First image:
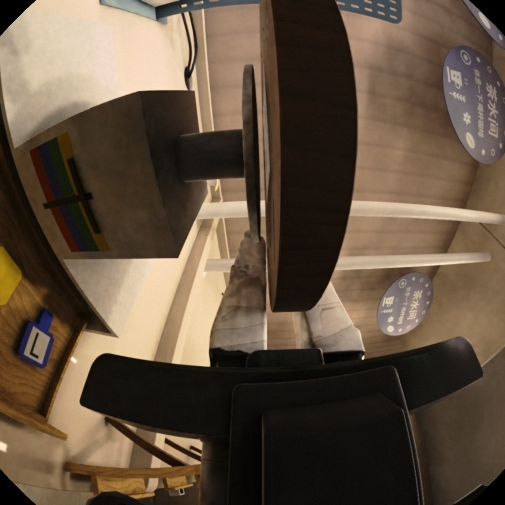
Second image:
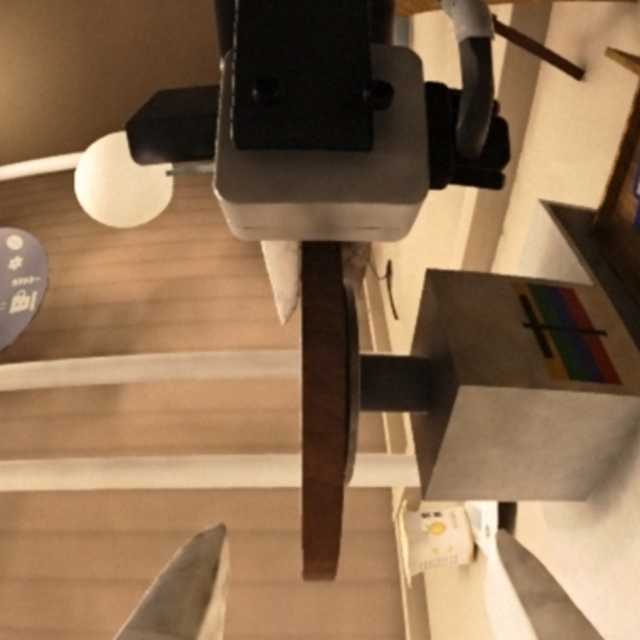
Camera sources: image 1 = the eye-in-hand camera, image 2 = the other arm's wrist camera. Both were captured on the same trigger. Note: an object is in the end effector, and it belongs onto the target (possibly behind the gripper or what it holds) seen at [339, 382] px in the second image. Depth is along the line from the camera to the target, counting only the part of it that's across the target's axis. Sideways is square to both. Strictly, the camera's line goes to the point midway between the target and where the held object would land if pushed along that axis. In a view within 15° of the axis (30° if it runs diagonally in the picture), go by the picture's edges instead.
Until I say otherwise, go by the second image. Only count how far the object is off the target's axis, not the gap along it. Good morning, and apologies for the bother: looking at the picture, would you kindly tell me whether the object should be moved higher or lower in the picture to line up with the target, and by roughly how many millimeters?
Higher, by 3.4 mm
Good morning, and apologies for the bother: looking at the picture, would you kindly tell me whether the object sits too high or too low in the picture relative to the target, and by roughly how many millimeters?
Too low, by 3.4 mm
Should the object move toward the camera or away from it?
away
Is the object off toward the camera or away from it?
toward
